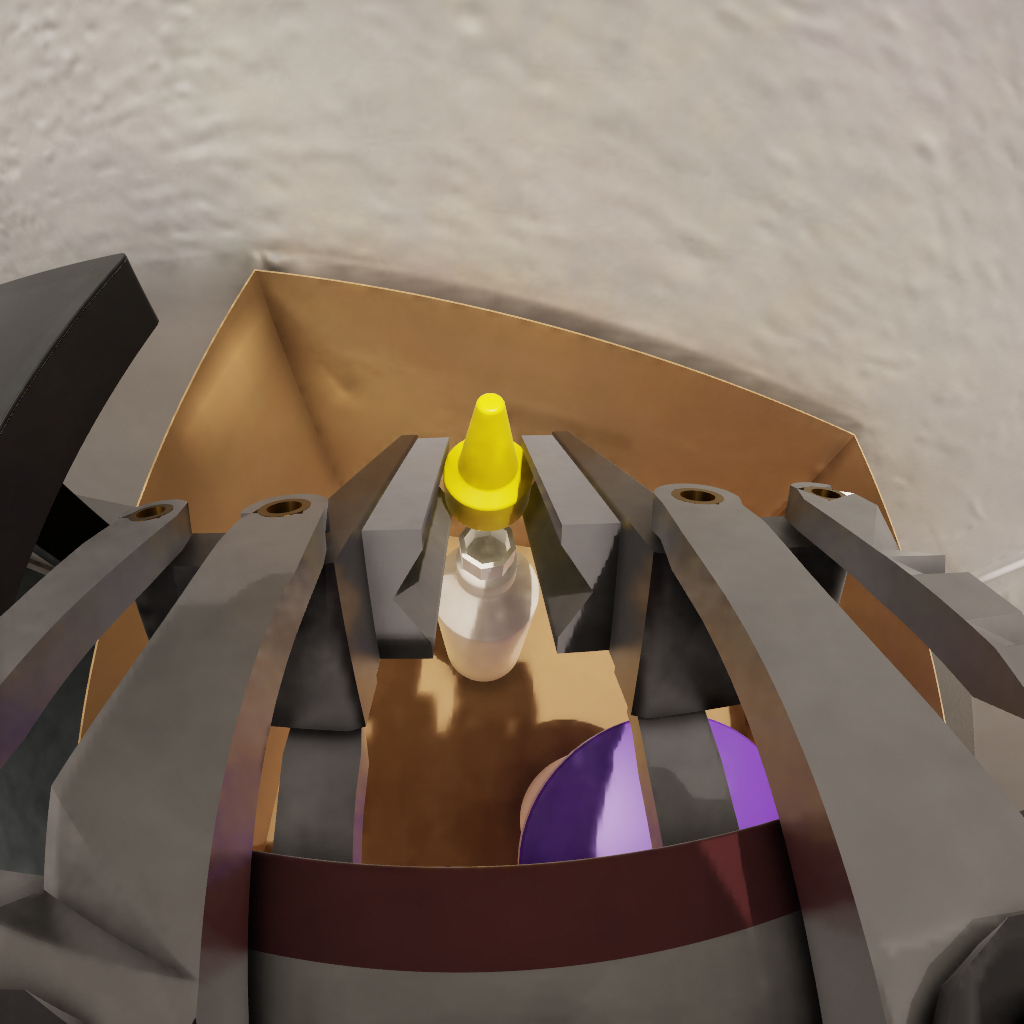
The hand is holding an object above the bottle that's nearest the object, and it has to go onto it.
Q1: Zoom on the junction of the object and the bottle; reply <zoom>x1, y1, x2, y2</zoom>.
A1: <zoom>300, 340, 570, 610</zoom>
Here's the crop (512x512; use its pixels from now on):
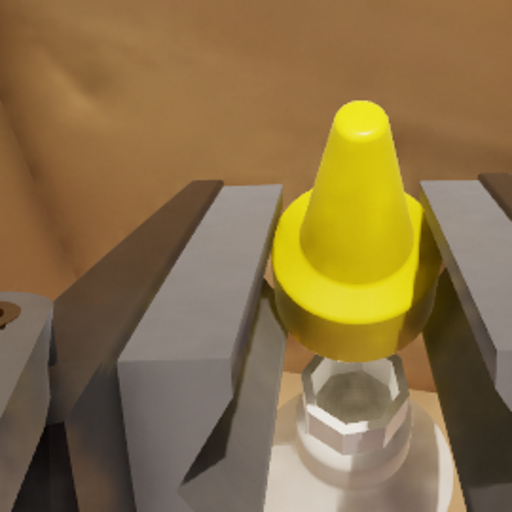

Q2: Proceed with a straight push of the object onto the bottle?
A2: Not yet. Shift the object 4.4 mm nearer to the camera. Then guide it straight on.

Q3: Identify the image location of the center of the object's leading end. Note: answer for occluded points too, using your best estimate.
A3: [354, 294]

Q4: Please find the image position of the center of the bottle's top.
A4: [354, 384]

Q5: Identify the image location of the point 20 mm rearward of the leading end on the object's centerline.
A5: [358, 201]

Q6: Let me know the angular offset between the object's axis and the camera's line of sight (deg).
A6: 30

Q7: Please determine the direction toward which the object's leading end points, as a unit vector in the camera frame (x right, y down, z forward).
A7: [-0.06, 0.47, 0.88]

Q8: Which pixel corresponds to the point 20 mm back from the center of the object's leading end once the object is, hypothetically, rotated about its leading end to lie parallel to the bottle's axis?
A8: [357, 200]

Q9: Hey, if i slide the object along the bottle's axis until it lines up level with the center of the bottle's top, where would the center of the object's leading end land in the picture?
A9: [353, 356]

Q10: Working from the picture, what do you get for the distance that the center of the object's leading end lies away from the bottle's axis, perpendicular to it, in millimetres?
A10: 4.4
